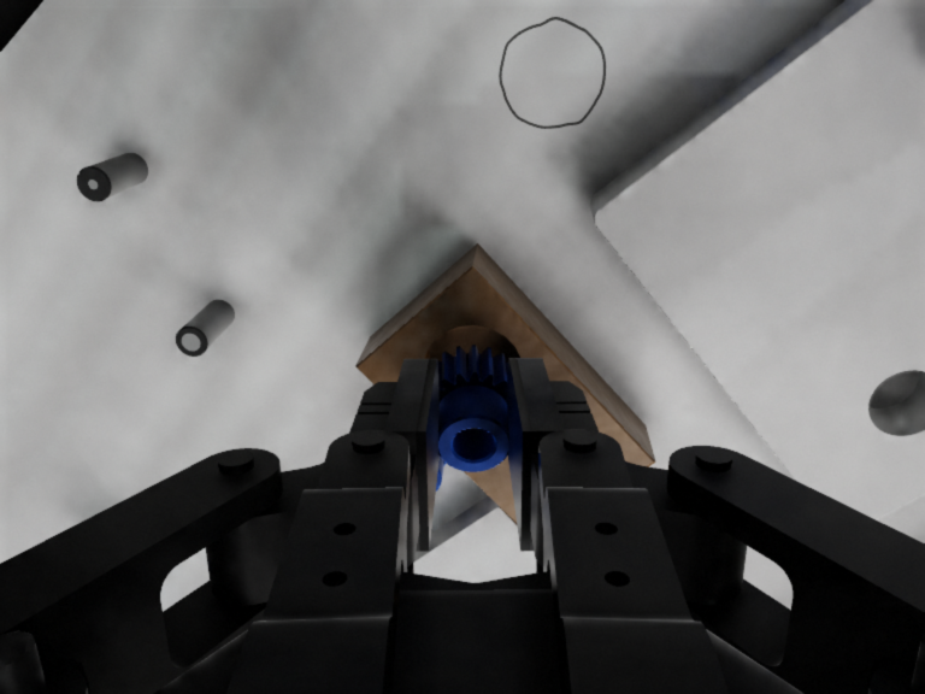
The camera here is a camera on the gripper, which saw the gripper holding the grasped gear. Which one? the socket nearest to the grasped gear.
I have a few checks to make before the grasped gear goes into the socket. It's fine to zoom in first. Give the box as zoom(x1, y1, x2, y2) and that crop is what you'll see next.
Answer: zoom(380, 320, 570, 510)
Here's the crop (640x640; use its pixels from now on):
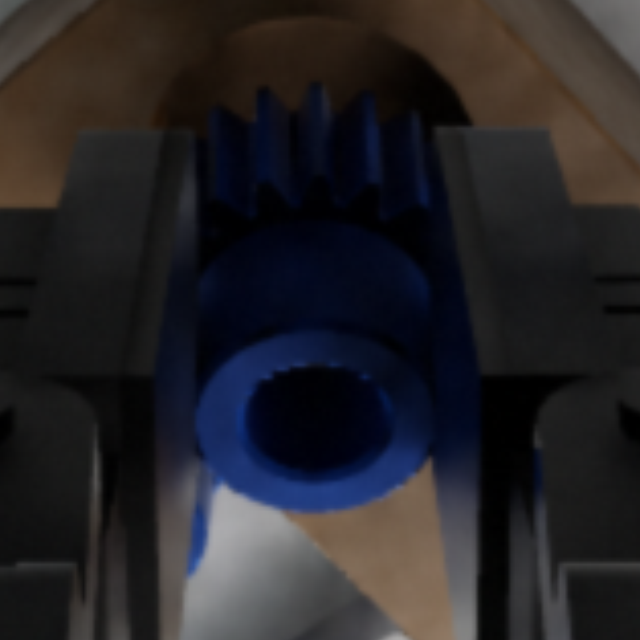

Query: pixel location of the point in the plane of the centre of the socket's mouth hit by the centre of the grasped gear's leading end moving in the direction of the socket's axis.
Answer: [314, 182]

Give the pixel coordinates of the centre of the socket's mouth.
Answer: [312, 175]

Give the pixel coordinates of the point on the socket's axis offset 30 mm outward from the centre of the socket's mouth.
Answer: [277, 395]

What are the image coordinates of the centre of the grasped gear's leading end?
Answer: [309, 219]

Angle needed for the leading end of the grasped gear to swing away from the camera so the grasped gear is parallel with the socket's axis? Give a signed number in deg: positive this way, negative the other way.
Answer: 10

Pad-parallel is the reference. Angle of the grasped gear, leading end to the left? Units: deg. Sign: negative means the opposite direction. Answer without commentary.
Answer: 1

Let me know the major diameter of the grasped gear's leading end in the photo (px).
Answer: 331

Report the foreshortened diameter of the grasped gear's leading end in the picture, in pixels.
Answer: 264

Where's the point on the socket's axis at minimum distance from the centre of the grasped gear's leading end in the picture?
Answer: [306, 212]

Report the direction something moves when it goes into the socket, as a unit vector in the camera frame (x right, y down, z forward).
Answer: [0.08, -0.40, 0.91]

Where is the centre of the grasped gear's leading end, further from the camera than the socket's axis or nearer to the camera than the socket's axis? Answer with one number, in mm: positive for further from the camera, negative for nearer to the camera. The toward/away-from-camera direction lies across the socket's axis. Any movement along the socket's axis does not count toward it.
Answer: 0.5

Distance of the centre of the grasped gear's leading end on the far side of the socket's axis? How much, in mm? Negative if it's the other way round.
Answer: 0.5
